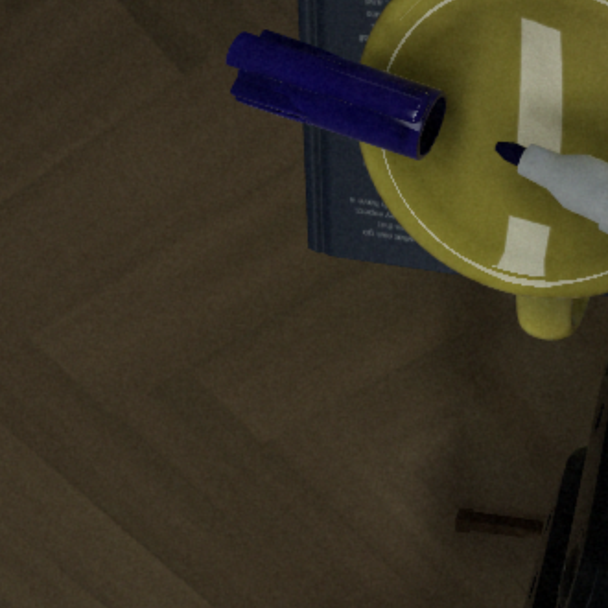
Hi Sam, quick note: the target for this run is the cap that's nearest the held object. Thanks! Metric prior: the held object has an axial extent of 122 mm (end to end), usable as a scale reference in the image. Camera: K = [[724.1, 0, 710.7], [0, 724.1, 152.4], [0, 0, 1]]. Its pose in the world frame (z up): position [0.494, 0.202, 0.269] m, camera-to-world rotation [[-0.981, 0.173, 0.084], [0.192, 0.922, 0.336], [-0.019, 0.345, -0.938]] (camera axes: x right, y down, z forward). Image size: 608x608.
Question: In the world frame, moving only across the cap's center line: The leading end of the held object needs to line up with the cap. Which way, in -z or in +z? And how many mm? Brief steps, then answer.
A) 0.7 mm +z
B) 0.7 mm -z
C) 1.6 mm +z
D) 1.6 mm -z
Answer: Move down in the image ≈ 0.3 mm, along [0.47, 0.78, 0.41]
Move away from the camera ≈ -1.6 mm, along [0.23, 0.34, -0.91]
z: 0.3 × 0.41 + -1.6 × -0.91 = 1.6 mm
Answer: C
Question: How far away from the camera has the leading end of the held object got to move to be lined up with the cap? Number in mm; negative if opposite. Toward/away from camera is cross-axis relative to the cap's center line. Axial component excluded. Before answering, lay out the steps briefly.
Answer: Leading end at (495, 145), cap at (432, 126)
Gap along the axis ≈ 13.2 mm
Pushed straight in, it lands at (434, 125)
Its miss has a component of 1.9 px away from the camera
Scale that way ≈ 1.16 px/mm
Offset = 1.9 / 1.16 = 1.6 mm
Answer: -1.6
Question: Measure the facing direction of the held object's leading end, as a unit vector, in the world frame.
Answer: [0.84, -0.51, -0.20]
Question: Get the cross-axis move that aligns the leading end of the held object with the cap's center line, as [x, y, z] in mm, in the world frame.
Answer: [-0.2, -0.3, 1.6]
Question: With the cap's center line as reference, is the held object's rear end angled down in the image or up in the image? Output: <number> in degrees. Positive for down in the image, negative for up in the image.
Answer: +5
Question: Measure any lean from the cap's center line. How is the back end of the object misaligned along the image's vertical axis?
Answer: Tilted down
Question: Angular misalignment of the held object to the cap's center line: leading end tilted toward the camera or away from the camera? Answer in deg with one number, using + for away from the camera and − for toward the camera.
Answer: +11
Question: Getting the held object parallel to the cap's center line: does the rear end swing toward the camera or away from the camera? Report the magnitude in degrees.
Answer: away, 11°
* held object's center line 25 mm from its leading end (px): (599, 191)
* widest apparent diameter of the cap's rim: 62 px
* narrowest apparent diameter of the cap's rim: 15 px
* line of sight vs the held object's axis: 70°
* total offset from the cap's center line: 1.7 mm
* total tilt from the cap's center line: 13°
